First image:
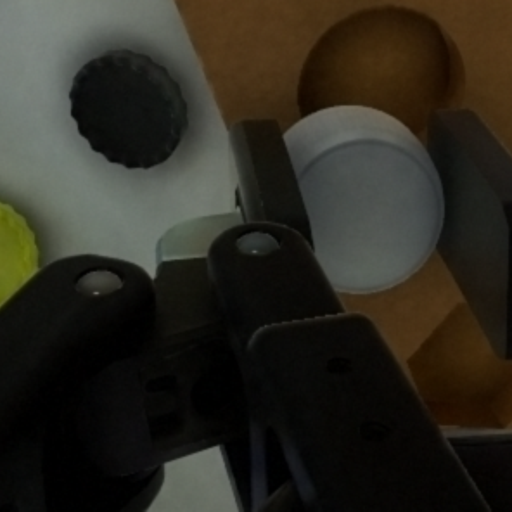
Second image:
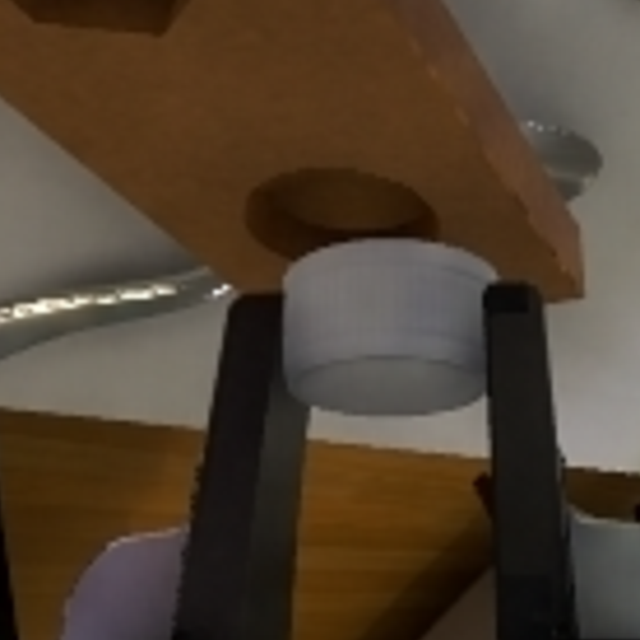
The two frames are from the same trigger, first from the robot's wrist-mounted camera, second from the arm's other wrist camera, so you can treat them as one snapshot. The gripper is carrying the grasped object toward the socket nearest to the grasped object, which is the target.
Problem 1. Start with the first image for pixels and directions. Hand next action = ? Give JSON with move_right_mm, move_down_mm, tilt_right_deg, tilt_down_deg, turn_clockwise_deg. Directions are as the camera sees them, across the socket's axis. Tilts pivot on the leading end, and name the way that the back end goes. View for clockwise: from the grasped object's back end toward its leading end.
{"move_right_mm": 10.0, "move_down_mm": -11.5, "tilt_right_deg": 3, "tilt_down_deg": 5, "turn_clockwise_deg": 0}
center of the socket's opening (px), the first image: (382, 89)
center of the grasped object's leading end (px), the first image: (346, 189)
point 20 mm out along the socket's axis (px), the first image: (417, 129)
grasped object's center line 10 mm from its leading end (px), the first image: (359, 210)
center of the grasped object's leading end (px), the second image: (392, 285)
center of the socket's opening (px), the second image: (341, 224)
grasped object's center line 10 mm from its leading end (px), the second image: (390, 363)
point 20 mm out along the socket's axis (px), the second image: (324, 353)
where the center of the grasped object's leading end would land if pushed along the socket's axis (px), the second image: (400, 183)
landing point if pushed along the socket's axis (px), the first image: (324, 153)
